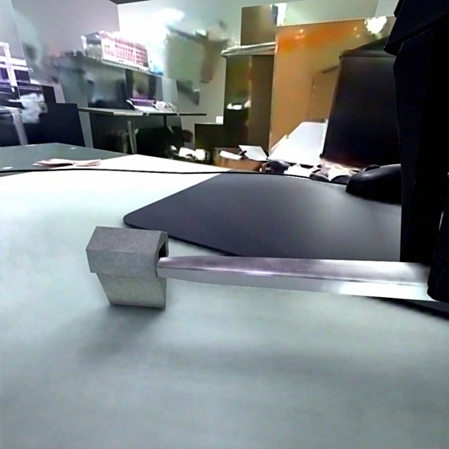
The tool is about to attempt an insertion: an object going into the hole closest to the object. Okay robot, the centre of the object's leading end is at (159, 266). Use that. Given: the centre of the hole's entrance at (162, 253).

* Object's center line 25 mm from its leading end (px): (228, 270)
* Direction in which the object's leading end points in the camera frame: [-1.00, -0.05, 0.03]
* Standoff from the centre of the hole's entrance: 0.9 mm
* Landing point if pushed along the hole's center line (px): (156, 266)
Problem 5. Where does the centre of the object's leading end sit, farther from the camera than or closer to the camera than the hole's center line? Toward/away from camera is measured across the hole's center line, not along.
Closer
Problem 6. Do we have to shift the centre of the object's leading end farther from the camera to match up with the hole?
Yes
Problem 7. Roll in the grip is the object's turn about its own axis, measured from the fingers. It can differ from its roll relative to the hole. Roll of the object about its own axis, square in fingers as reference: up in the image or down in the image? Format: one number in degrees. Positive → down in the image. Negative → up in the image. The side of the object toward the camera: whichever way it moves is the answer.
+7
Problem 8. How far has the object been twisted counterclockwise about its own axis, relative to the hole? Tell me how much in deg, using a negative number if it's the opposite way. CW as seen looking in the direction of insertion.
+5
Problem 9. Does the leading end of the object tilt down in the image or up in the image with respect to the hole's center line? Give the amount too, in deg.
1 deg down
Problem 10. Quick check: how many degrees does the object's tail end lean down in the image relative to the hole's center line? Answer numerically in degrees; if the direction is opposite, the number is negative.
-1
